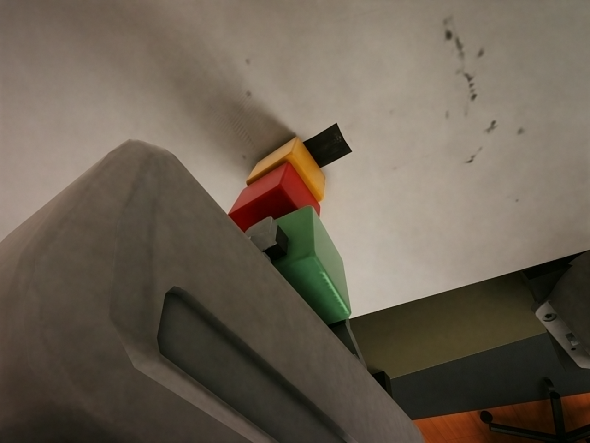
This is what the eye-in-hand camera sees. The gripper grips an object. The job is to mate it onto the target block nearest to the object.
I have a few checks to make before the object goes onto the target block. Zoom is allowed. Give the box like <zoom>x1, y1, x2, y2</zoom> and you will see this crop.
<zoom>180, 120, 420, 360</zoom>
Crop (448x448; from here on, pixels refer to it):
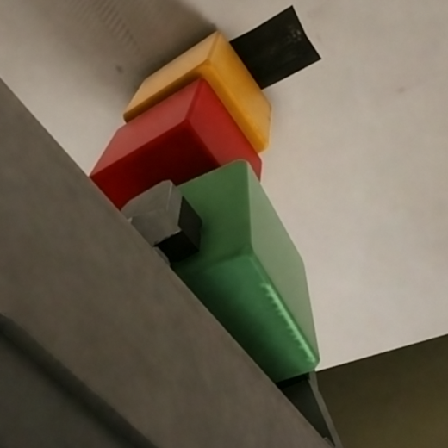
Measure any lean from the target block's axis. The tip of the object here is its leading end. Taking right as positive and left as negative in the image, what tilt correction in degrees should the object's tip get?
5°
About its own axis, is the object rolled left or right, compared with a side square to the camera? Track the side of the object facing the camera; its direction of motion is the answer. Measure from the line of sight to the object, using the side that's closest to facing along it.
Left
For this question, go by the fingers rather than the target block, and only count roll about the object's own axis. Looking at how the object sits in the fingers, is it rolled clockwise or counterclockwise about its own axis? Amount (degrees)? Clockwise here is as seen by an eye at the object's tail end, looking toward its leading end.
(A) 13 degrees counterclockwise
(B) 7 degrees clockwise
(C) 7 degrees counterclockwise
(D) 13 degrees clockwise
B
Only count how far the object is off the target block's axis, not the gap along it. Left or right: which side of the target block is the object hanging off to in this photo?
right
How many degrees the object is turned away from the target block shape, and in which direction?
7° clockwise
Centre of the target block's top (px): [170, 201]
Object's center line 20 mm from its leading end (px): [211, 275]
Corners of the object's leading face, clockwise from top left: [115, 211], [245, 154], [305, 261], [185, 307]
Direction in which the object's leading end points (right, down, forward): [0.02, -0.53, 0.85]
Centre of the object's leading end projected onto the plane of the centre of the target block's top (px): [219, 205]
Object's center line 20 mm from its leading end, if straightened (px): [205, 274]
